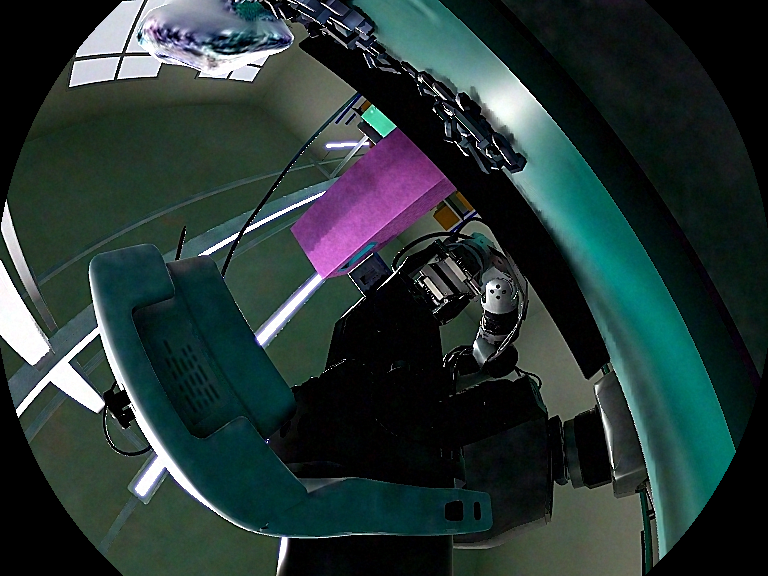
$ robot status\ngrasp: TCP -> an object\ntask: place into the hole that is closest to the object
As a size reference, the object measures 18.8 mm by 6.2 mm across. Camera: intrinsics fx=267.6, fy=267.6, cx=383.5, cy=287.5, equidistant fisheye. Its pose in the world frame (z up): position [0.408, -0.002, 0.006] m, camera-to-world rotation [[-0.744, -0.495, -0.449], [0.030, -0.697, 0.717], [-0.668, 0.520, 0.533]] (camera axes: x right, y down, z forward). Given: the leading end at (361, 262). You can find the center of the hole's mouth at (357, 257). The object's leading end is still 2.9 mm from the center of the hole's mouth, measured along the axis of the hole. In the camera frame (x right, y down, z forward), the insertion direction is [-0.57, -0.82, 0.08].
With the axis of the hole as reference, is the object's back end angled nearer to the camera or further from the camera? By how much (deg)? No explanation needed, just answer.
further, 7°
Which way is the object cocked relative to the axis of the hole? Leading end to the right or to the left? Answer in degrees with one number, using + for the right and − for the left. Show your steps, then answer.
Leading end at (361, 262)
10 mm back along its center line: (373, 277)
If it were straight, that would be at (372, 277)
The difference has a component of 0.7 px to the right
At about 1.88 px/mm, that's 0.7 / 1.88 = 0.4 mm
Its back end leans asin(0.4 / 10) = 2° that way, so its leading end points to the left
So: -2
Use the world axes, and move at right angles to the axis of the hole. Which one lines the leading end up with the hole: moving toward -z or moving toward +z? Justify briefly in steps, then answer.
Move to the right ≈ -0.2 mm, along [-0.33, 0.43, -0.84]
Move further from the camera ≈ -4.1 mm, along [-0.51, 0.67, 0.55]
z: -0.2 × -0.84 + -4.1 × 0.55 = -2.1 mm
So: -z
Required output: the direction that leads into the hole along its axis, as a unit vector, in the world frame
[0.79, 0.61, 0.00]
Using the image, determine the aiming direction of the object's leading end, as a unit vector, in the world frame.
[0.86, 0.51, -0.03]
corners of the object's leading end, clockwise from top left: (347, 273), (372, 252), (376, 251), (351, 271)
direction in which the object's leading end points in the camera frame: [-0.60, -0.80, -0.04]
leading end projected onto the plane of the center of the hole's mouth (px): (358, 258)
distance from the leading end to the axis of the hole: 4.1 mm
